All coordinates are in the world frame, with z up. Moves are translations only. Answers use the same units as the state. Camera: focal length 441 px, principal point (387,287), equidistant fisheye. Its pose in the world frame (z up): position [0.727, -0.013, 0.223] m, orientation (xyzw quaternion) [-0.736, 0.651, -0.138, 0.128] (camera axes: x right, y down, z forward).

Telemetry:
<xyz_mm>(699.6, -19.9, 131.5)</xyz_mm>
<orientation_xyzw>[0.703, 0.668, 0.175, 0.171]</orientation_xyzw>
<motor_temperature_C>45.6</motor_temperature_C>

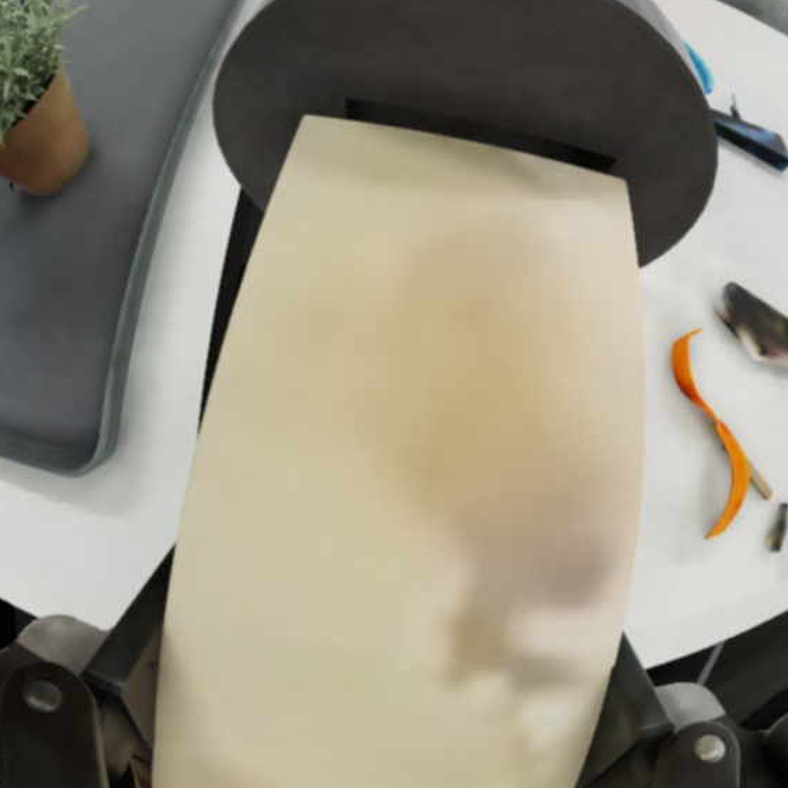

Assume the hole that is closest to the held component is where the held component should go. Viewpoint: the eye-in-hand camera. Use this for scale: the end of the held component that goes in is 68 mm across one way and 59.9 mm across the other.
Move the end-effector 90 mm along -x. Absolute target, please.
(609.6, -19.9, 131.5)

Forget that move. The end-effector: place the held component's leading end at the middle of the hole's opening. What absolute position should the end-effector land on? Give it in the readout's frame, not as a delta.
(713.0, -23.1, 123.8)
